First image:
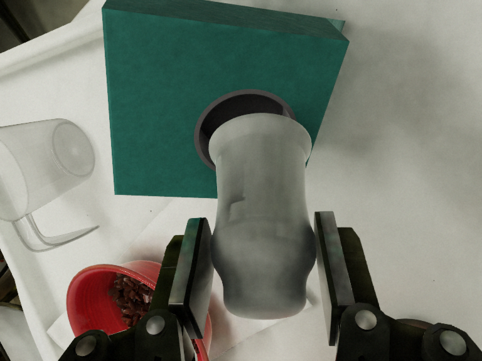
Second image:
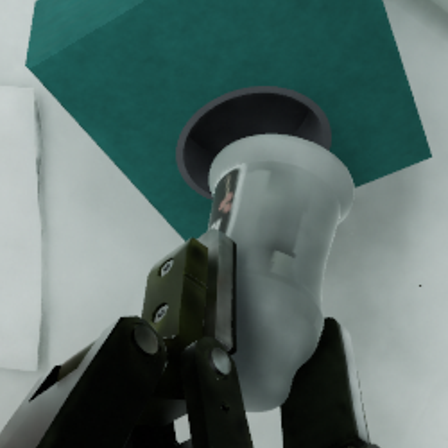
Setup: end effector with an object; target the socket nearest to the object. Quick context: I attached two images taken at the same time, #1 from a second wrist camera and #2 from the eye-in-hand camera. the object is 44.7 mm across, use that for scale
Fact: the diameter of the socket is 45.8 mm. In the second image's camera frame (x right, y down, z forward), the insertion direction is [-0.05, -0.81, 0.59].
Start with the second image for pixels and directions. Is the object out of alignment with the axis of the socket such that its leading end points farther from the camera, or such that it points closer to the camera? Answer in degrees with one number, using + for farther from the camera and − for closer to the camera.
-1

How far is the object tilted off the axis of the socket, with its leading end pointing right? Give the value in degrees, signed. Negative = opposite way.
19

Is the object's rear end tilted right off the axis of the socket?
no
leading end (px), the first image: (259, 147)
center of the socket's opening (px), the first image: (246, 137)
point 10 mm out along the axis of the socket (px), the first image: (249, 149)
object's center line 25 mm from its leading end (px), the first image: (261, 196)
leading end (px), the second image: (280, 185)
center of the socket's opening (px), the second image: (253, 151)
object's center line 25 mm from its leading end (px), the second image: (265, 251)
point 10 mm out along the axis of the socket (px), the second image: (257, 173)
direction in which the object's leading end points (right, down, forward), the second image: [0.26, -0.83, 0.49]
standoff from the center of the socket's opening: 16.6 mm
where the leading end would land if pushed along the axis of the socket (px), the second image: (273, 149)
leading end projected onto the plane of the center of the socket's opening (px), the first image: (254, 127)

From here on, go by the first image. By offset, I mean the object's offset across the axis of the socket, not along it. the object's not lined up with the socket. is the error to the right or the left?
to the right
